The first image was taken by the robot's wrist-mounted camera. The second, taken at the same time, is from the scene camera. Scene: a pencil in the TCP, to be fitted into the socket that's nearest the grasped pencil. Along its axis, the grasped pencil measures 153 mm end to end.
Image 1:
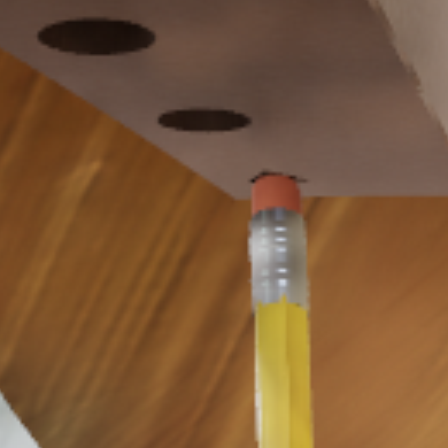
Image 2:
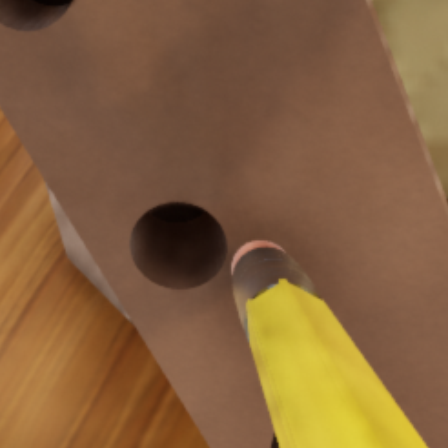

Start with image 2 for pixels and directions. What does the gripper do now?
Tilt the pencil's tail end 16 degrees away from the camera, pivoting on its leading end. Move the pencil 10 mm left. Then guide it straight in.
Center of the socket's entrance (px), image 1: (204, 120)
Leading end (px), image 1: (275, 183)
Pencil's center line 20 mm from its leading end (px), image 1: (280, 320)
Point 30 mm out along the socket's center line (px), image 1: (203, 338)
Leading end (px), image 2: (260, 268)
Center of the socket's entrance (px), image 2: (177, 247)
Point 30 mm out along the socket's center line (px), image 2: (182, 407)
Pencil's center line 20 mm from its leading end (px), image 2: (289, 328)
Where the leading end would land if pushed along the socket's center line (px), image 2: (251, 232)
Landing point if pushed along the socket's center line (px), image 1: (275, 120)
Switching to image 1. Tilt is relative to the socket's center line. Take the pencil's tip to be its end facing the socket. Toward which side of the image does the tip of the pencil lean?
Left
